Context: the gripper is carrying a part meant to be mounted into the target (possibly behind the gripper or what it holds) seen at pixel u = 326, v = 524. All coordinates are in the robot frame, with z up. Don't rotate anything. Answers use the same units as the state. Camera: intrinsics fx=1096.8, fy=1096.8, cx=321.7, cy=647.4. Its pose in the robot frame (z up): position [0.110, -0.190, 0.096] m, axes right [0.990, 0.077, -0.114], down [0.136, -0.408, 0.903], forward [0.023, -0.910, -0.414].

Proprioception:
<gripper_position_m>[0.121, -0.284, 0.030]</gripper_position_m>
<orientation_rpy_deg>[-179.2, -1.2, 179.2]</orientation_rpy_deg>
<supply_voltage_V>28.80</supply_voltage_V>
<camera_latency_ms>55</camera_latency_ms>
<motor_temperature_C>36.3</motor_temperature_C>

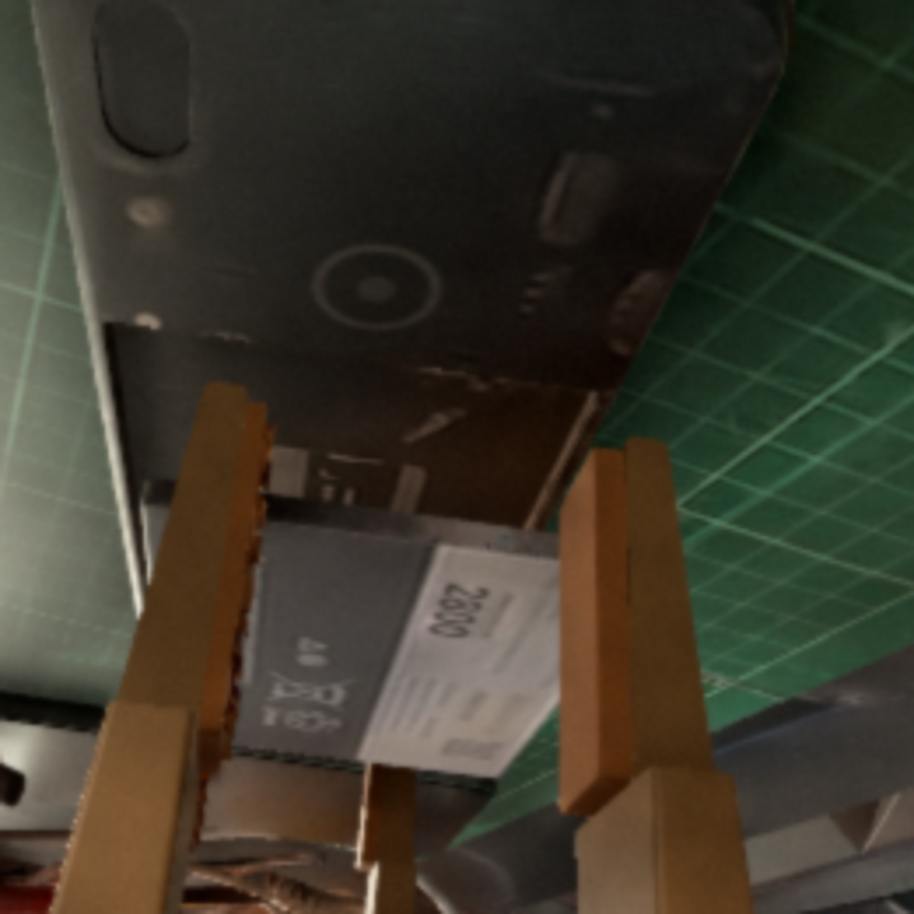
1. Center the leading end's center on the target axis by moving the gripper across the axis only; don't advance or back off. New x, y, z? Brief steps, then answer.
Now at [0.121, -0.284, 0.030]
Move by [-0.007, -0.005, 0.000]
x: 0.121 - 0.007 = 0.114
y: -0.284 - 0.005 = -0.289
z: 0.030 + 0.000 = 0.030
Final answer: [0.114, -0.289, 0.030]

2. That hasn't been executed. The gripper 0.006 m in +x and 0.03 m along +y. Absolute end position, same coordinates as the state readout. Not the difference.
[0.127, -0.254, 0.030]
